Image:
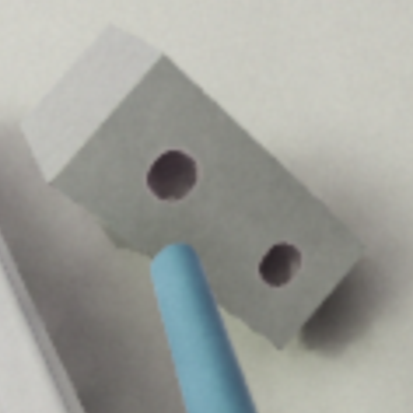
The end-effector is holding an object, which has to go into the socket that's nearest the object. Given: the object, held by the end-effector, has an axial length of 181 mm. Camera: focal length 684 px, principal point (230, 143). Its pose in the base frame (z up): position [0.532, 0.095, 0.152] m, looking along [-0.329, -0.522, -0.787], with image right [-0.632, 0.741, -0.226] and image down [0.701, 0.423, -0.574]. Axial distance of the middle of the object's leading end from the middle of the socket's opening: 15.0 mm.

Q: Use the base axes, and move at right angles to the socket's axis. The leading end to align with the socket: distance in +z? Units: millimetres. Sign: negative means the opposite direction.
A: 4
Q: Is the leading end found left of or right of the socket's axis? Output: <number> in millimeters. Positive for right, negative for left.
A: -5
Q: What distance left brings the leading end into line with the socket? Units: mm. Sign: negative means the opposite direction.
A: -5
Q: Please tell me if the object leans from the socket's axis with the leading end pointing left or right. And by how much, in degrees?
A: Right, 9 degrees
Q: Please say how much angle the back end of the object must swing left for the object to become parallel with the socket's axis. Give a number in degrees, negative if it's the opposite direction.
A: -9
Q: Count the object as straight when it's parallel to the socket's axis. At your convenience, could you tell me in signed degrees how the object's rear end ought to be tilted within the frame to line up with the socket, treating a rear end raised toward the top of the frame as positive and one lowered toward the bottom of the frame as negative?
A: +5°
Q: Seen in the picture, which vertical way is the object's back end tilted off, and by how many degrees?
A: Down, 5°
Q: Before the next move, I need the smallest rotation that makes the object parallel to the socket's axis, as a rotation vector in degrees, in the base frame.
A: [-1, -4, 9]
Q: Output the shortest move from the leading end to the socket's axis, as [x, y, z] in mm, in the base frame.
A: [-8.7, 0.3, 4.2]
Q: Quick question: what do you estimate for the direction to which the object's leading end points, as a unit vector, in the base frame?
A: [-0.41, -0.81, -0.42]
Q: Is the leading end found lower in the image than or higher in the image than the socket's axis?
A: Lower
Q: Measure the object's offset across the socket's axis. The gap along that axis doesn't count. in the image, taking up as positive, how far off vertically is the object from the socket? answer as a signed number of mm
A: -8 mm
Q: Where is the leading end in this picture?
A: (174, 262)
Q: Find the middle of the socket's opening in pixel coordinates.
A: (173, 176)
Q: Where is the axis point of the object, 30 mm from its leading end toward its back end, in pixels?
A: (219, 404)
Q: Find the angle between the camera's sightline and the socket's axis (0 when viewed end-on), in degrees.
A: 28 degrees
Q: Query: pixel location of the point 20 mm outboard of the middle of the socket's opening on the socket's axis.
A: (217, 221)
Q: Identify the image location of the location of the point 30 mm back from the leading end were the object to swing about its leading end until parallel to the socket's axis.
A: (259, 377)
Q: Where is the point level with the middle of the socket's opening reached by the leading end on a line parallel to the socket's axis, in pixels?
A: (146, 224)
